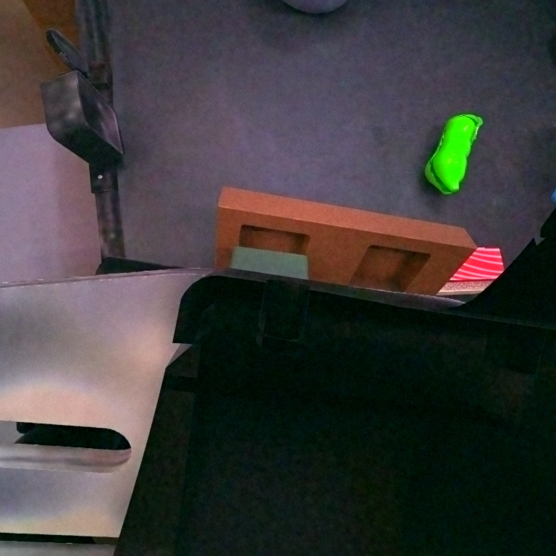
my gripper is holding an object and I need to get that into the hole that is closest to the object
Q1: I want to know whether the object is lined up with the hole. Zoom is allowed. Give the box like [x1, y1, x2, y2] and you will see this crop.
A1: [200, 180, 370, 350]
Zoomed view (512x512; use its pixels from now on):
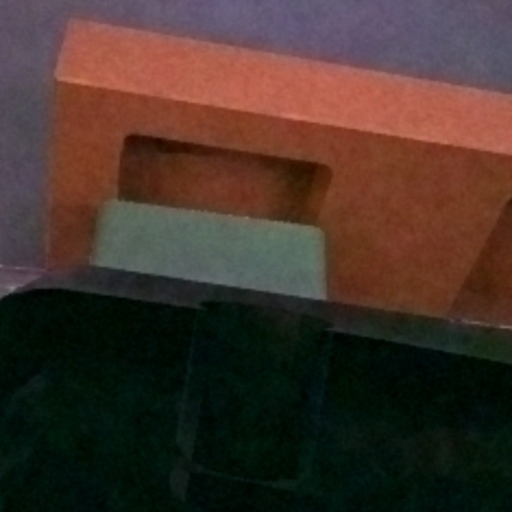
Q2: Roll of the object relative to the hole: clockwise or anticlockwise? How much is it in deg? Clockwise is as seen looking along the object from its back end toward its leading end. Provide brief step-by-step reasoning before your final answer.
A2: Across its leading end, its midline runs from (96, 269) to (303, 295)
Matched to the hole, that would run from (96, 267) to (302, 297)
So it's rolled about 2° anticlockwise
Answer: anticlockwise, 2 deg
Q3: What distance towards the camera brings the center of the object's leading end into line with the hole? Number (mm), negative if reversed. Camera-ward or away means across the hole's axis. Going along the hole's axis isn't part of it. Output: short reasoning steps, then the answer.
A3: Leading end at (201, 282), hole at (213, 228)
Gap along the axis ≈ 16.6 mm
Pushed straight in, it lands at (204, 220)
Its miss has a component of 7.9 px nearer to the camera
Scale that way ≈ 3.92 px/mm
Offset = 7.9 / 3.92 = 2.0 mm
Answer: -2.0
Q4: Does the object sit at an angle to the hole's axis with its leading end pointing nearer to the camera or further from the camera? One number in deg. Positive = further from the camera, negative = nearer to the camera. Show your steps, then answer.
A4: Leading end at (201, 282)
10 mm back along its center line: (197, 328)
If it were straight, that would be at (199, 324)
The difference has a component of 3.9 px further from the camera
At about 3.92 px/mm, that's 3.9 / 3.92 = 1.0 mm
Its back end leans asin(1.0 / 10) = 6° that way, so its leading end points nearer to the camera
Answer: -6
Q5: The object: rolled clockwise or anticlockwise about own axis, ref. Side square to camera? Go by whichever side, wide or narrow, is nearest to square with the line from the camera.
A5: clockwise
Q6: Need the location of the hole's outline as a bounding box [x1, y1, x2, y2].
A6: [105, 132, 335, 309]
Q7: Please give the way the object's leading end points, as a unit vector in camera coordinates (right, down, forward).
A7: [0.04, -0.79, 0.62]
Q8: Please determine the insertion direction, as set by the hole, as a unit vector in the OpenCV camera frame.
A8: [0.01, -0.72, 0.69]
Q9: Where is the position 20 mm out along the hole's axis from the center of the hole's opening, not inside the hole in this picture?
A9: (210, 304)
